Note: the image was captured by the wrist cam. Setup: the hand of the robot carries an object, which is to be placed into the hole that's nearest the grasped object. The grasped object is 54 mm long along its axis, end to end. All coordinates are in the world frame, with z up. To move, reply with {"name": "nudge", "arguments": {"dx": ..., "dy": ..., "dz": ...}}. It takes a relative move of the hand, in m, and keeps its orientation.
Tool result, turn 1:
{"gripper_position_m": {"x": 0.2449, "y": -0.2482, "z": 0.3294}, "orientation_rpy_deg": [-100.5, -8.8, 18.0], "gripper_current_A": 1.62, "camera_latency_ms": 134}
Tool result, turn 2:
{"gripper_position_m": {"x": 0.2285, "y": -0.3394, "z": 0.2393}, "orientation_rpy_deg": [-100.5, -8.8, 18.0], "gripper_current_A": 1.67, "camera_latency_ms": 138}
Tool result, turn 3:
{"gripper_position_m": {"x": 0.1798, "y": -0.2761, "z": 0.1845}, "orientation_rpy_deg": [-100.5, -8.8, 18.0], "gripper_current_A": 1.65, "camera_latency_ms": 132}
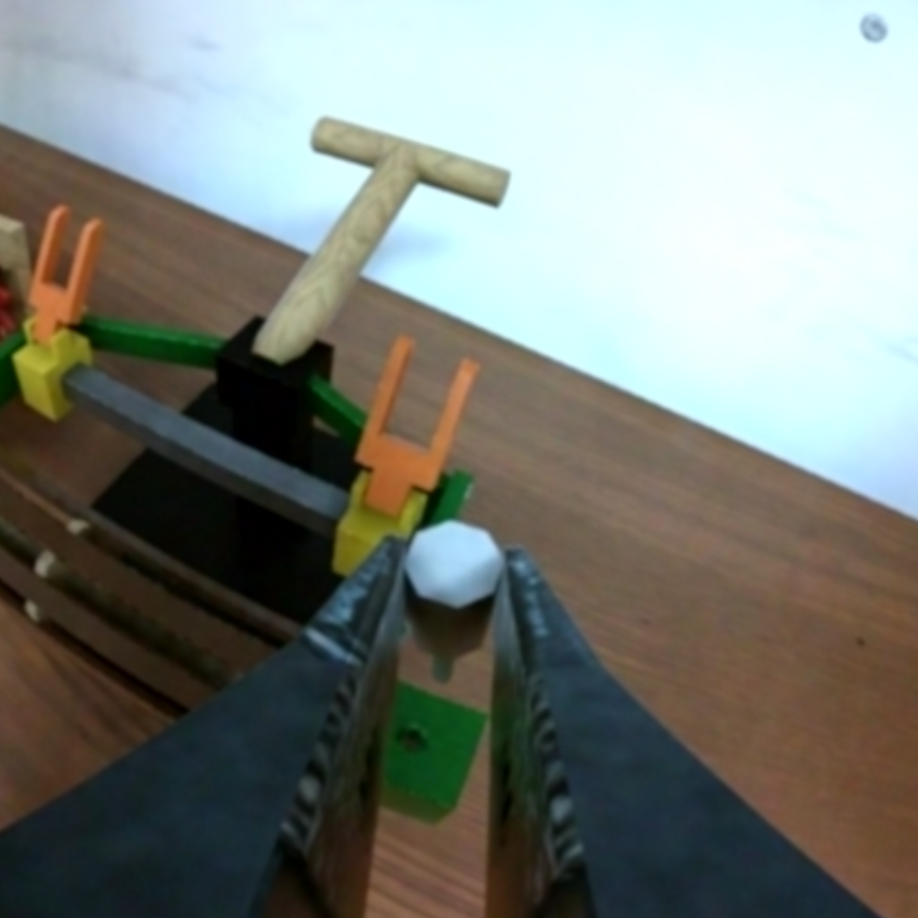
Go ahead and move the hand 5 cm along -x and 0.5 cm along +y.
{"name": "nudge", "arguments": {"dx": -0.0500, "dy": 0.0050, "dz": 0.0000}}

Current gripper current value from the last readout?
1.65 A

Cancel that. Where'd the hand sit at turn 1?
{"x": 0.2449, "y": -0.2482, "z": 0.3294}
